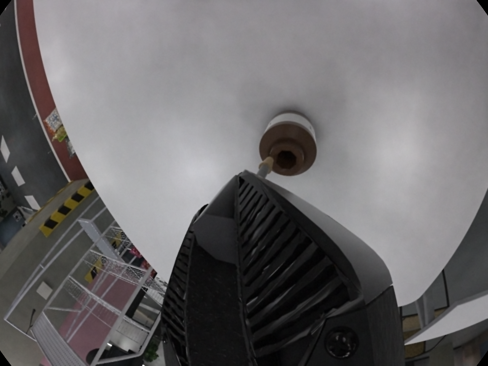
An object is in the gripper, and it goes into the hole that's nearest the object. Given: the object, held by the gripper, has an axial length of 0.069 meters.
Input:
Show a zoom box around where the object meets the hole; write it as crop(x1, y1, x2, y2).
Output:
crop(200, 110, 300, 210)
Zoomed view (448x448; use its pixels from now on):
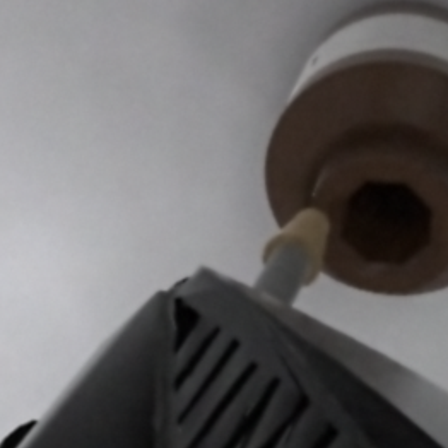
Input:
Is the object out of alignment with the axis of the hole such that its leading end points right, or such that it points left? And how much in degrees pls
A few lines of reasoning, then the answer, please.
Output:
Leading end at (315, 219)
20 mm back along its center line: (277, 286)
If it were straight, that would be at (288, 300)
The difference has a component of 13.6 px left
At about 8.67 px/mm, that's 13.6 / 8.67 = 1.6 mm
Its tail end leans asin(1.6 / 20) = 5° that way, so its leading end points right
Final answer: right, 5 degrees
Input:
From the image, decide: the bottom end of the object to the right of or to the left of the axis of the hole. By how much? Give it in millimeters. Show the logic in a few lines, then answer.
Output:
Leading end at (315, 219), hole at (384, 228)
Gap along the axis ≈ 5.8 mm
Pushed straight in, it lands at (321, 200)
Its miss has a component of 68.3 px left
Scale that way ≈ 7.17 px/mm
Offset = 68.3 / 7.17 = 9.5 mm
Final answer: left, 9.5 mm
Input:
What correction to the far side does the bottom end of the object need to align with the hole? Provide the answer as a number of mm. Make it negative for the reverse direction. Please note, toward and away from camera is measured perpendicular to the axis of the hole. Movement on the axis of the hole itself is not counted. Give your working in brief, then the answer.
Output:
Leading end at (315, 219), hole at (384, 228)
Gap along the axis ≈ 5.8 mm
Pushed straight in, it lands at (321, 200)
Its miss has a component of 11.4 px to the near side
Scale that way ≈ 6.29 px/mm
Offset = 11.4 / 6.29 = 1.8 mm
Final answer: 1.8
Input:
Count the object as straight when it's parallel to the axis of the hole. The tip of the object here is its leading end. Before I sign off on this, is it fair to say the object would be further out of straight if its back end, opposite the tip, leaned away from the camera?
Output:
No
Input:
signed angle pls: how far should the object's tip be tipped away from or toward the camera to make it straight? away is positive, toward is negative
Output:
-4°
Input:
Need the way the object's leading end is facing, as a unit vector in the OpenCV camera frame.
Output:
[0.33, -0.48, 0.81]
